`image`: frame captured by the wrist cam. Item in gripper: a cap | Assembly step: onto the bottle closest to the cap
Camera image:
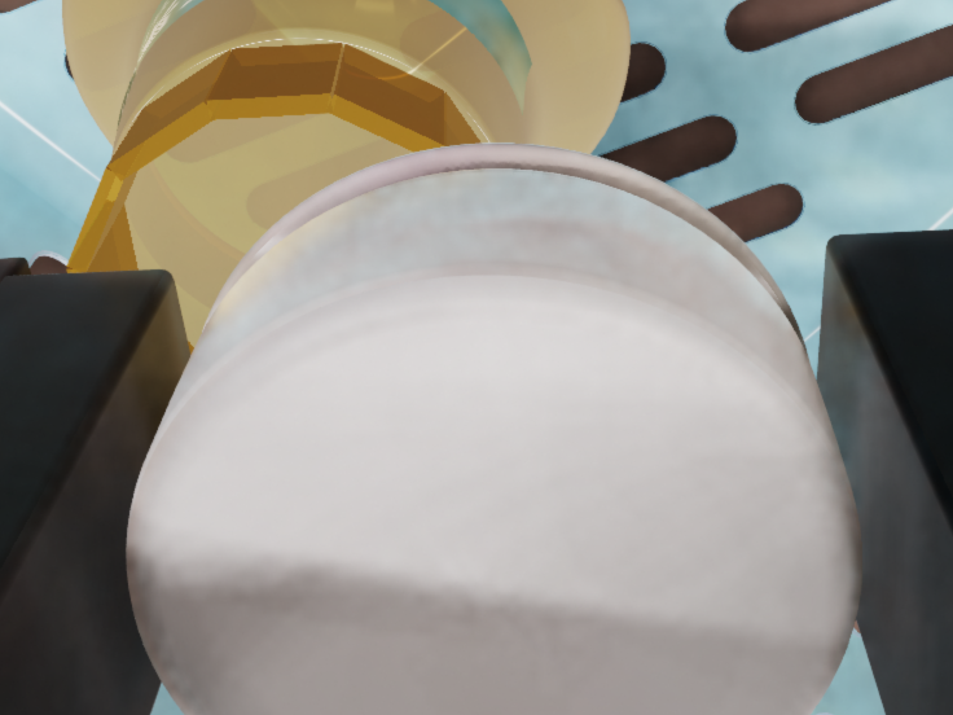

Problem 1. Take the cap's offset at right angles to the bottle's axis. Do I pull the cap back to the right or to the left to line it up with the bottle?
left

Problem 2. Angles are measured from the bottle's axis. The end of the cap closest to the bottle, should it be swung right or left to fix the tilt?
It should be swung left.

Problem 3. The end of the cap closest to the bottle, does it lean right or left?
It leans right.

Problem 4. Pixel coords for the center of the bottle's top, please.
(298, 305)

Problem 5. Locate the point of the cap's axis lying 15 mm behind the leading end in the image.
(496, 587)

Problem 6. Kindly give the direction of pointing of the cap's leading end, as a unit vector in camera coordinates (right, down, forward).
[0.00, -0.46, 0.89]

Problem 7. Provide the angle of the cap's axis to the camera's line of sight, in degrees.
33.0 degrees

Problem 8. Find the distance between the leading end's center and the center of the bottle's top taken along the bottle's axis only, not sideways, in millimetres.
17 mm

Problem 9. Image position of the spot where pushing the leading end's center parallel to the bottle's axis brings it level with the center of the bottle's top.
(493, 307)

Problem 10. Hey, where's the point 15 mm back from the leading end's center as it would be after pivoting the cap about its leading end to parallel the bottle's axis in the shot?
(517, 588)
